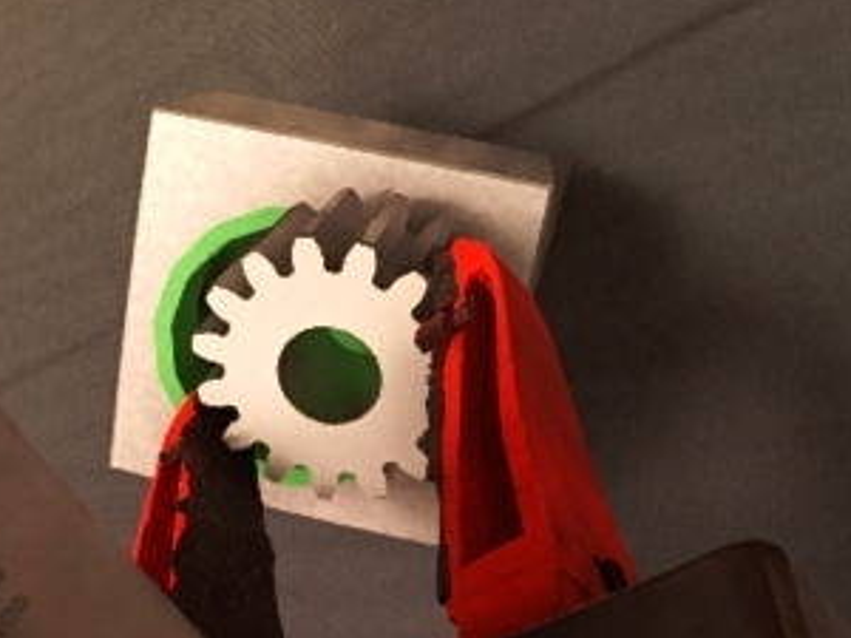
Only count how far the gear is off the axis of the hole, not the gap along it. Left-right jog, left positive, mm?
13.3 mm

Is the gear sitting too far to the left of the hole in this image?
No

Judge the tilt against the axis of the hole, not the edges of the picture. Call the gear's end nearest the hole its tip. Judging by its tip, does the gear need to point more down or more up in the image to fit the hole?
down

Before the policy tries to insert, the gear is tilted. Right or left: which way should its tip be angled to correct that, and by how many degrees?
Left, 4 degrees

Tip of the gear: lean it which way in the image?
Left

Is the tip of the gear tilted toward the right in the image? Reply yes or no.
yes

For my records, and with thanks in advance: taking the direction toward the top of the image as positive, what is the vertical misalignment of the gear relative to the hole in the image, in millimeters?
+8.7 mm
